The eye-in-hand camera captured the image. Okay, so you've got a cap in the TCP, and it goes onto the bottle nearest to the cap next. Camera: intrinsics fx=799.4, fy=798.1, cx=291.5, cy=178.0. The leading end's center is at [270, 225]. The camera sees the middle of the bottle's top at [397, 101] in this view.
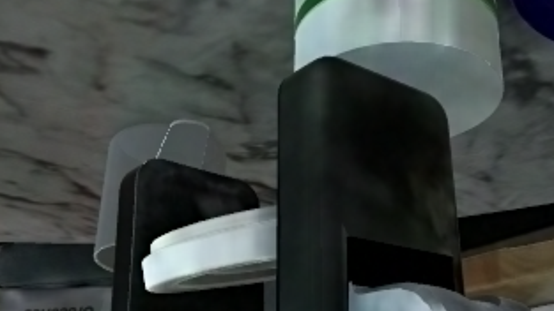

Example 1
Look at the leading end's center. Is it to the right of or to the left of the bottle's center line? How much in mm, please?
17.2 mm left
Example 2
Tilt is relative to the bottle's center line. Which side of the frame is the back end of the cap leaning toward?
Right
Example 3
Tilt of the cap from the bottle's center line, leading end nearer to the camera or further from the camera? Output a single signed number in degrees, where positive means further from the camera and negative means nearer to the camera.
-14
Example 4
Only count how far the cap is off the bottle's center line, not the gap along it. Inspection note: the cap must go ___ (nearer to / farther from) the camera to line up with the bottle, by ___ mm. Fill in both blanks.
Farther from, 1.0 mm
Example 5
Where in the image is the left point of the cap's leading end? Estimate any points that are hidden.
[151, 247]
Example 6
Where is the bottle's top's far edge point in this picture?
[391, 147]
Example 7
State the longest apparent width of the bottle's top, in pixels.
211
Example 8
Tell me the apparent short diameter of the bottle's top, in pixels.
104
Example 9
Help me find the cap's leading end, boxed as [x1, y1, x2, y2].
[149, 195, 390, 250]
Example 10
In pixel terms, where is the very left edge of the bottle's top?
[293, 102]
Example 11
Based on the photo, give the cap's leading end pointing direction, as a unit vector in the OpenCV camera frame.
[-0.18, -0.96, 0.19]
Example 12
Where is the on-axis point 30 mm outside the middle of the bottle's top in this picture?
[406, 310]
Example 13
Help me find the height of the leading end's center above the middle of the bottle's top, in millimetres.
19.0
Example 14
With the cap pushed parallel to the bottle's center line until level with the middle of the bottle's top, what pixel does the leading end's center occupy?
[274, 98]
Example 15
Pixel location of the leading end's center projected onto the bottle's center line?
[403, 227]
